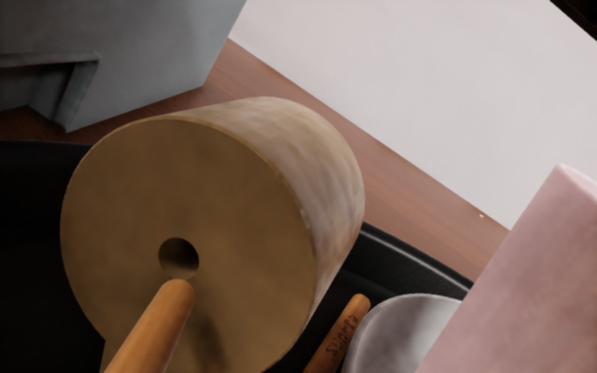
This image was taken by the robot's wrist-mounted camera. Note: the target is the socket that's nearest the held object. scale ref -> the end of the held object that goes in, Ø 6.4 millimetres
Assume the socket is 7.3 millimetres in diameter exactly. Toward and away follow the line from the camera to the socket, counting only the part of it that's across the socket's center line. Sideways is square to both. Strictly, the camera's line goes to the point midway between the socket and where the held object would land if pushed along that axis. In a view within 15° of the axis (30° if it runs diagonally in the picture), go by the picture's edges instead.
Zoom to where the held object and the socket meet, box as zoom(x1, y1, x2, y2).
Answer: zoom(50, 143, 280, 373)
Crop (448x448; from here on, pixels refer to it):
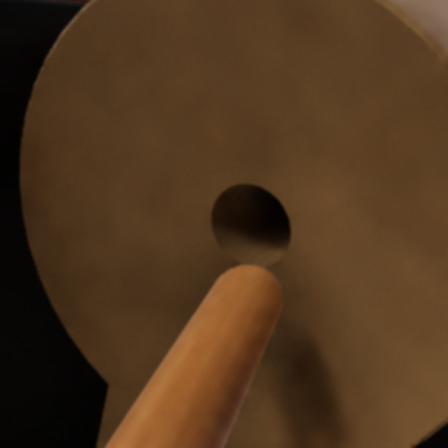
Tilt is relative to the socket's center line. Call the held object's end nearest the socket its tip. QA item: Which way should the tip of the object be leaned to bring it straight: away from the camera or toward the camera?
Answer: The tip should be leaned 12° toward the camera.
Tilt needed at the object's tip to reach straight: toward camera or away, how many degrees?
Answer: Toward, 12°
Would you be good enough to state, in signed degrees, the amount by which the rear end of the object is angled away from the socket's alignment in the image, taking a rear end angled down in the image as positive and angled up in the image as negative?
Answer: +10°
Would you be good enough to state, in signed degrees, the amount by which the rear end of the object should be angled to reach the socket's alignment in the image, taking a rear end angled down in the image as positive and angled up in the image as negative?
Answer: -10°
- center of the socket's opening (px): [250, 226]
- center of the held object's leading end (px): [251, 292]
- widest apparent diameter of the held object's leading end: 71 px
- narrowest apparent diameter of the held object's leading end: 65 px
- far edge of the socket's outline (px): [221, 248]
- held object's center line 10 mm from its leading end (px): [219, 351]
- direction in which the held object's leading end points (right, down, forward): [0.01, -0.22, 0.97]
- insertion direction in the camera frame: [0.28, -0.22, 0.93]
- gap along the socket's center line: 0.54 cm
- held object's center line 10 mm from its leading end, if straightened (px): [182, 349]
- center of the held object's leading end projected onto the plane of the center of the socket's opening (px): [282, 266]
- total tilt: 15°
